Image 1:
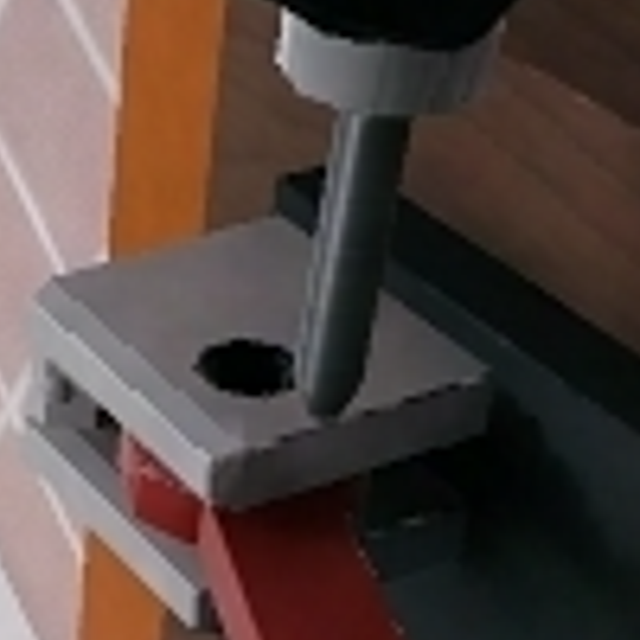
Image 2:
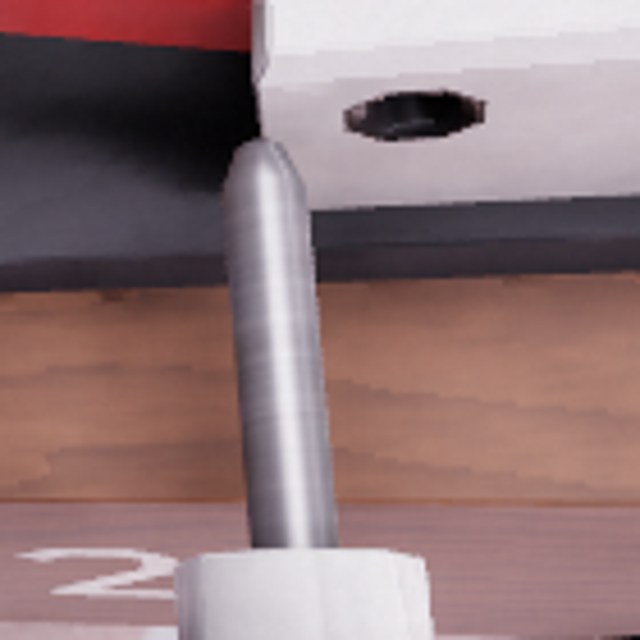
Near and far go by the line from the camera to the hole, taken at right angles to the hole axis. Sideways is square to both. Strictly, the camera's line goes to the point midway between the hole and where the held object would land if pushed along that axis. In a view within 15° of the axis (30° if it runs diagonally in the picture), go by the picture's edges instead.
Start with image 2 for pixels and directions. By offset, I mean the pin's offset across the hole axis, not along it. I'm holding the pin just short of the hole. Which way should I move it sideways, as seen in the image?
Right.
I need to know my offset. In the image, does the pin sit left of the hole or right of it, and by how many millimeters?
Left of it, 9.0 mm
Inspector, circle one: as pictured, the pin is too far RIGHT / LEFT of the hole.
Left
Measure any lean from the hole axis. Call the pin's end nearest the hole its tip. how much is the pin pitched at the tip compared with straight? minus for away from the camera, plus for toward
+5°
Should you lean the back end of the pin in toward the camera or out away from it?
toward
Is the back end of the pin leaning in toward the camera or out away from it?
away
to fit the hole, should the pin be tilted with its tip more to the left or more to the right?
right
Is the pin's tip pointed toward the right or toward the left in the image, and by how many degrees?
Toward the left, 2°
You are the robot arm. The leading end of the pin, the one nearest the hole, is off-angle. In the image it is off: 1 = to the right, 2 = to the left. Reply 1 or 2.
2
